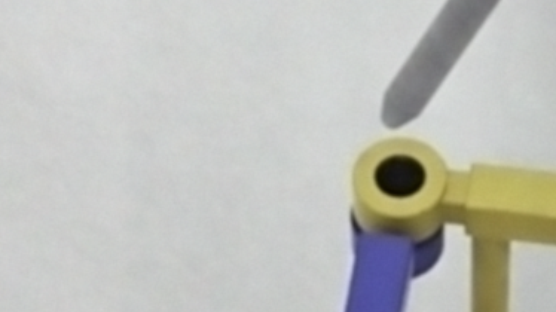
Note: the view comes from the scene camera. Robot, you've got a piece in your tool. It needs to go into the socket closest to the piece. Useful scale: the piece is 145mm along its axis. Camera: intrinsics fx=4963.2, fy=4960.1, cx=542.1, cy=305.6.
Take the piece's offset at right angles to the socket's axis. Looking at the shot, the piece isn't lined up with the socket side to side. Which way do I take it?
Right
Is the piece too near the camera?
Yes
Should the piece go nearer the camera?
No
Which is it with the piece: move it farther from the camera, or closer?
Move it farther from the camera, 8 mm.
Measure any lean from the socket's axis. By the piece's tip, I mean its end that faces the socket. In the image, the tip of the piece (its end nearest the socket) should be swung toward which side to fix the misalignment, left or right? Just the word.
right
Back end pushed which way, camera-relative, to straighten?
Away from the camera.
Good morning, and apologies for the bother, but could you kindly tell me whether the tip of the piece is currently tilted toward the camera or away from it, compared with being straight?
Away
